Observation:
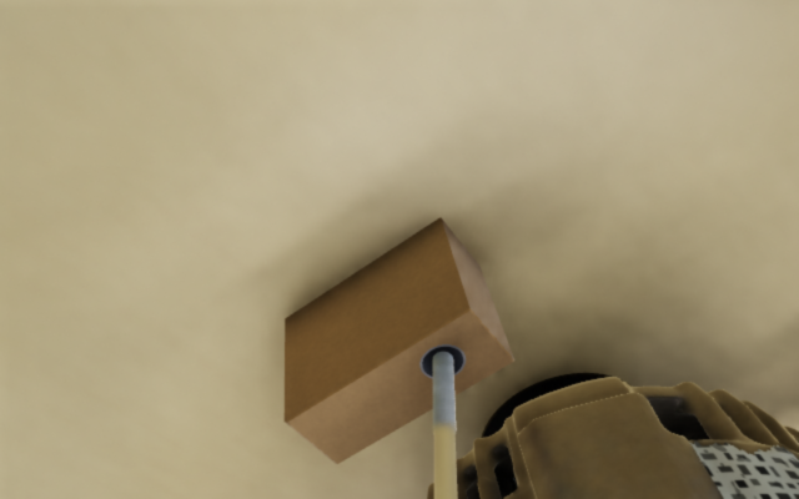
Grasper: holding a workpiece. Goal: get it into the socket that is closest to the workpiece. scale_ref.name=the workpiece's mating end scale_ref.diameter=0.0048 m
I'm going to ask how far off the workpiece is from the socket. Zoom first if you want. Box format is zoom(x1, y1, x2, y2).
zoom(380, 320, 530, 470)
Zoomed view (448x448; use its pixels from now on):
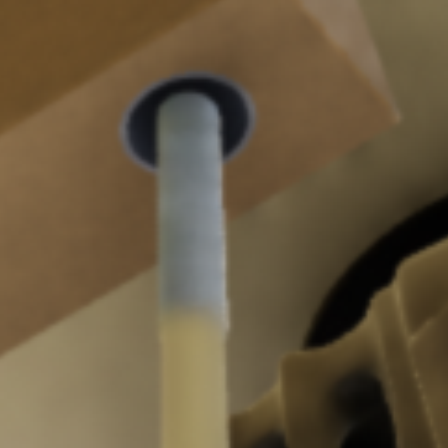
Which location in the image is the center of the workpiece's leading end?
(188, 111)
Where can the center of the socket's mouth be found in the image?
(188, 125)
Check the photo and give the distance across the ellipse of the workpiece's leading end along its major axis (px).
62 px
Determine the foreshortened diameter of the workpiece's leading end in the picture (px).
49 px
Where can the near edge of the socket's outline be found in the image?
(176, 79)
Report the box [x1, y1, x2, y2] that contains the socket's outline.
[126, 77, 249, 171]
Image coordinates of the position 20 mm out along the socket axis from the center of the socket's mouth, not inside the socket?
(235, 315)
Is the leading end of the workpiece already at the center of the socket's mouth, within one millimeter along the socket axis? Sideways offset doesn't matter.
Yes
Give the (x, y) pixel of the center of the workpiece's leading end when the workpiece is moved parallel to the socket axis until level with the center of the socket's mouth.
(186, 104)
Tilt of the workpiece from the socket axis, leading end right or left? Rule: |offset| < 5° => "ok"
Right
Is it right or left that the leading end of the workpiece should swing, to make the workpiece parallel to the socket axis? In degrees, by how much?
Left, 8.0°
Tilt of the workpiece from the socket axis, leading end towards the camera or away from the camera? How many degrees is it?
Away, 5.8°
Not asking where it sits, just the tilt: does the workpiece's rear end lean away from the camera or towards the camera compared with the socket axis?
Towards
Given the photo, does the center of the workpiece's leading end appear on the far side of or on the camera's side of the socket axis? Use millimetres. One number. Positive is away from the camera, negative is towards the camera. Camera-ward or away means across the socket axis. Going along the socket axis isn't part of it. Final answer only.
-2
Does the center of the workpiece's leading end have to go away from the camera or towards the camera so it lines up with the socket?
Away
